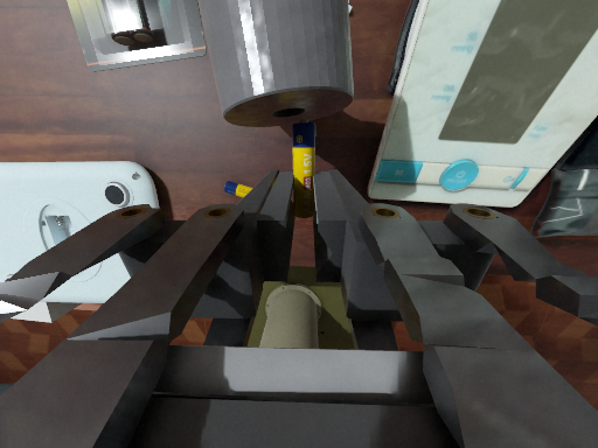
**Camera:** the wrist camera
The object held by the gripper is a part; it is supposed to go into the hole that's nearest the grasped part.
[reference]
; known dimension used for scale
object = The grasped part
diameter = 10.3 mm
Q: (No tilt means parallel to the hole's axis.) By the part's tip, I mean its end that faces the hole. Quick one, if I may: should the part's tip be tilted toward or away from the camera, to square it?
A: Away

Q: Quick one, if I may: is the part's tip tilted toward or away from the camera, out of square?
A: Toward

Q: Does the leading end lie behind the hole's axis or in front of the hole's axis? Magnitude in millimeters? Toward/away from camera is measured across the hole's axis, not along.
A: Behind, 3.4 mm

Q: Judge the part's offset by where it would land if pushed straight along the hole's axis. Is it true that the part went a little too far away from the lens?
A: Yes

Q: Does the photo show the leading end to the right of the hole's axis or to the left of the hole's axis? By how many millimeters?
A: Right, 6.0 mm

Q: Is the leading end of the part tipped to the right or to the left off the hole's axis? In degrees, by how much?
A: Right, 7.4°

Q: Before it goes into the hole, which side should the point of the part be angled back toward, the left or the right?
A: It should be angled back toward the left.

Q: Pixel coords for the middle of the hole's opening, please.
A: [288, 112]

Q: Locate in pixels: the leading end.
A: [303, 119]

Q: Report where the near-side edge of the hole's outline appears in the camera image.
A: [287, 108]

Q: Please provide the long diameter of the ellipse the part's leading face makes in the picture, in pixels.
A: 22 px

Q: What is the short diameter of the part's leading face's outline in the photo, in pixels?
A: 2 px

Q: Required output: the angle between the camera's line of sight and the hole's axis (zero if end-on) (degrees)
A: 77.5°

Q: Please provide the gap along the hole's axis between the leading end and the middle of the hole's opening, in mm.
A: 2.9 mm

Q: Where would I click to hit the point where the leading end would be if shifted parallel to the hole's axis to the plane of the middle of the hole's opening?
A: [303, 112]

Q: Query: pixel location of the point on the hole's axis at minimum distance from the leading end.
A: [289, 120]

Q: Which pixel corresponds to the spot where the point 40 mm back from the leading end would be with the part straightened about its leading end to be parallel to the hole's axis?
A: [314, 209]
